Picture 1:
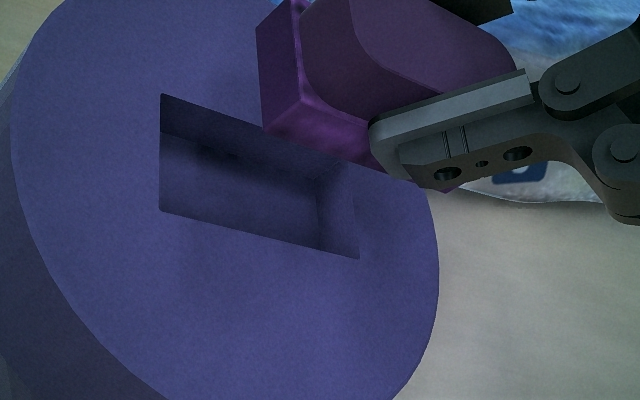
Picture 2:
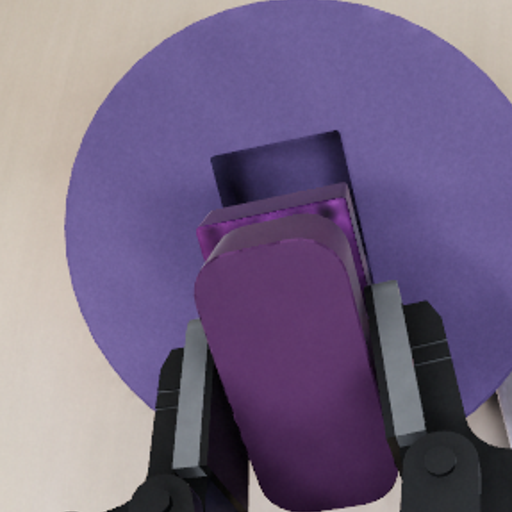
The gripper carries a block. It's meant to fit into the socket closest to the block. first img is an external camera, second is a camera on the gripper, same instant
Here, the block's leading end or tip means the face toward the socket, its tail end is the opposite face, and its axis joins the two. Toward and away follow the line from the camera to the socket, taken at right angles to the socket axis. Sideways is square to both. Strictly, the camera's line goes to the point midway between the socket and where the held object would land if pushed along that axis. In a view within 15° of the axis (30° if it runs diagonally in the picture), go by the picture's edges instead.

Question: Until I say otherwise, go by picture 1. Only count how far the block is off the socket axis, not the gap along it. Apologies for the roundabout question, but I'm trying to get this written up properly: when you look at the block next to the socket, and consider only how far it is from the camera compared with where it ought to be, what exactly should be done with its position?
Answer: Move it closer to the camera
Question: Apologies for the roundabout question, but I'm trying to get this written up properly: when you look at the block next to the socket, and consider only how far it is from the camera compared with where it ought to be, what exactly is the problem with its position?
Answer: It's too far from the camera
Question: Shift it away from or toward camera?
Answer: Toward
